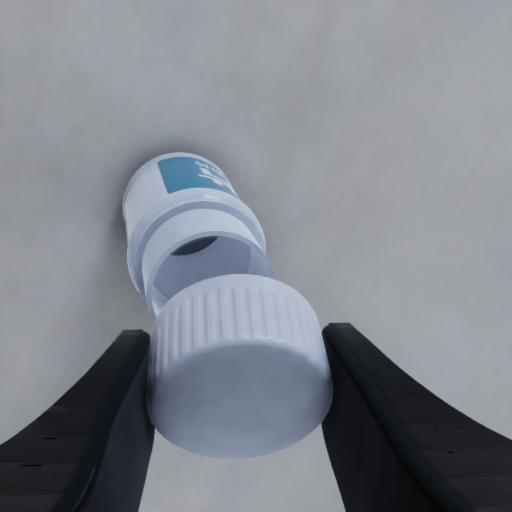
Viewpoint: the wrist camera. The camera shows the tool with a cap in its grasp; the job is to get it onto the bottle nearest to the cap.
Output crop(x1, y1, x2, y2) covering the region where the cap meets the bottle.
crop(80, 210, 360, 490)
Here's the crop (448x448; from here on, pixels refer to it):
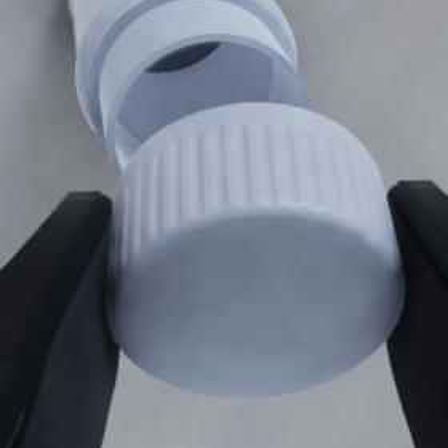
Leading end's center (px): (249, 205)
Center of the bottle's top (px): (211, 131)
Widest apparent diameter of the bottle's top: 211 px
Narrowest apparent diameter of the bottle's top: 185 px
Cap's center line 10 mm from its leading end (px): (254, 262)
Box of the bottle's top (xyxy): [106, 33, 312, 221]
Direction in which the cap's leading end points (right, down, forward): [-0.09, -0.60, 0.80]
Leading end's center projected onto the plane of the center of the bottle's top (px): (226, 148)
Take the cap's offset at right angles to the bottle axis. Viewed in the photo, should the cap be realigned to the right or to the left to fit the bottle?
Left
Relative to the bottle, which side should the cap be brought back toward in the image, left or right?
Left
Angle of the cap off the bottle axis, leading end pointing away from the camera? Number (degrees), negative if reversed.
-11
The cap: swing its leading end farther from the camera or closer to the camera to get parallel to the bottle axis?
Farther
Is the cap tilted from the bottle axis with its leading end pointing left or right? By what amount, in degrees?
12 degrees right
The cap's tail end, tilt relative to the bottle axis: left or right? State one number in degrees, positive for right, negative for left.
-12
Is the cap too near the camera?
No
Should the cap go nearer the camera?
Yes
